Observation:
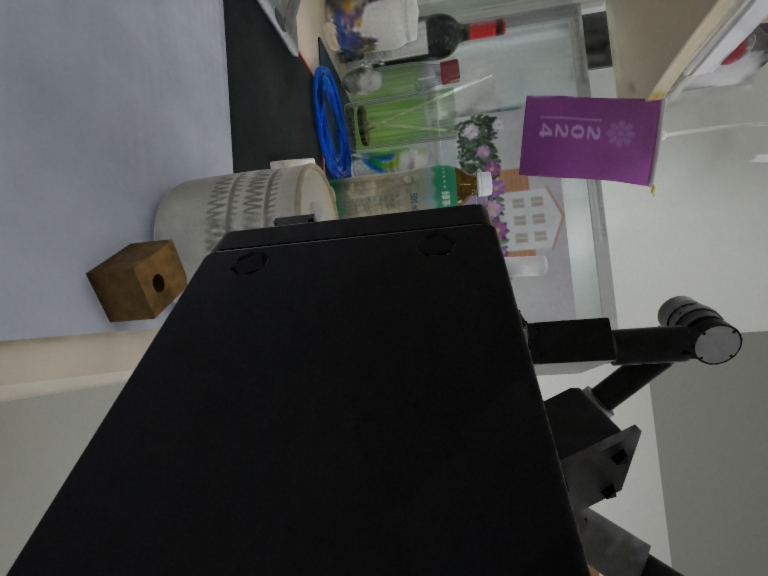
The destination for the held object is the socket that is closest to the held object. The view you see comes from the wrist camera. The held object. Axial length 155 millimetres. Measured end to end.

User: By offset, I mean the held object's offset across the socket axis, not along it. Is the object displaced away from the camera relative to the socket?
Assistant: Yes
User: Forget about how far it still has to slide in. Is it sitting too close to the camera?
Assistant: No
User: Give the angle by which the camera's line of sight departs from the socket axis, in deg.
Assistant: 55
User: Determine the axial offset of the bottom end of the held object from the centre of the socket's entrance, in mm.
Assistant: 14.2
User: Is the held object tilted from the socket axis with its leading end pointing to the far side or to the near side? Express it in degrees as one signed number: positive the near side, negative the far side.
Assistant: -3
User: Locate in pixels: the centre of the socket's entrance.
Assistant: (158, 283)
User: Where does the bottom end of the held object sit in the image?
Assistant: (190, 280)
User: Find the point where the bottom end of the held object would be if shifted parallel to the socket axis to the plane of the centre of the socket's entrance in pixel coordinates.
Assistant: (162, 283)
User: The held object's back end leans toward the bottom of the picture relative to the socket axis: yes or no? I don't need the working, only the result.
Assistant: Yes
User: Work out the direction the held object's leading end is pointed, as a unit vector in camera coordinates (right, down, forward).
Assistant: [-0.98, 0.03, 0.20]
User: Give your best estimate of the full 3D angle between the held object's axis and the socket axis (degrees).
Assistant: 4
